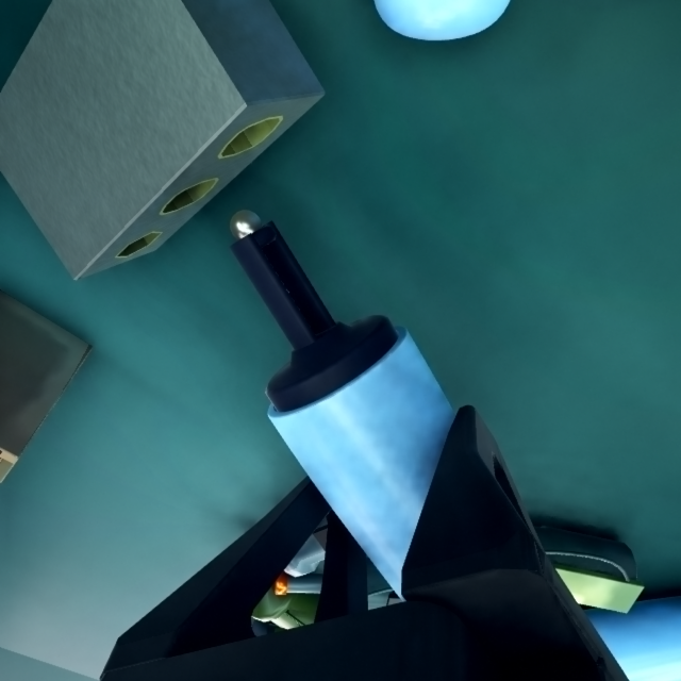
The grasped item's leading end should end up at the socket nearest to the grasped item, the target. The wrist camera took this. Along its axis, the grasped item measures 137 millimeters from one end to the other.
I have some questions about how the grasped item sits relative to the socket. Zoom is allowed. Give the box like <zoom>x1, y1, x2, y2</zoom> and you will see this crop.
<zoom>140, 80, 390, 330</zoom>
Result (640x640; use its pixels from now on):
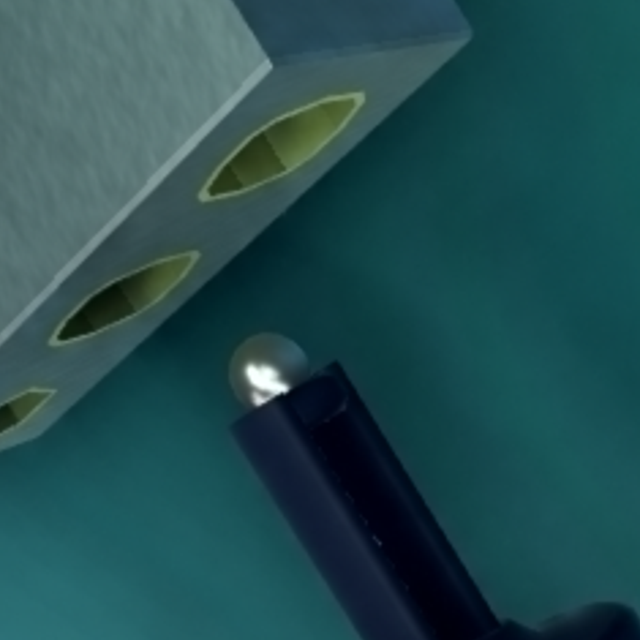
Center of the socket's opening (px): (124, 298)
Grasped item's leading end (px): (248, 338)
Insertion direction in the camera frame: [-0.53, -0.84, -0.09]
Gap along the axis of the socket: 0.93 cm
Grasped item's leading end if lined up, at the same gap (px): (180, 385)
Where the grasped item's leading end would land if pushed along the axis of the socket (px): (192, 251)
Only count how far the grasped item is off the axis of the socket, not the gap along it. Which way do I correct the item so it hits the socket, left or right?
left
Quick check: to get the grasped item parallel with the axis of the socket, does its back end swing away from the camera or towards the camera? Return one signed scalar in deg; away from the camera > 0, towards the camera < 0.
-6
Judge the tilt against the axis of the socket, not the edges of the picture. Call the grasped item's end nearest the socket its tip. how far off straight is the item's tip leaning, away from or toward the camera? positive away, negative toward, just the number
-6°
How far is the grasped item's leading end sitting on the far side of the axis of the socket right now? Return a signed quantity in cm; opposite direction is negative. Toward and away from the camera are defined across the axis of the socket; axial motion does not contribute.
-0.20
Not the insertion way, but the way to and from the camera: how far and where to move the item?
2.0 mm farther from the camera
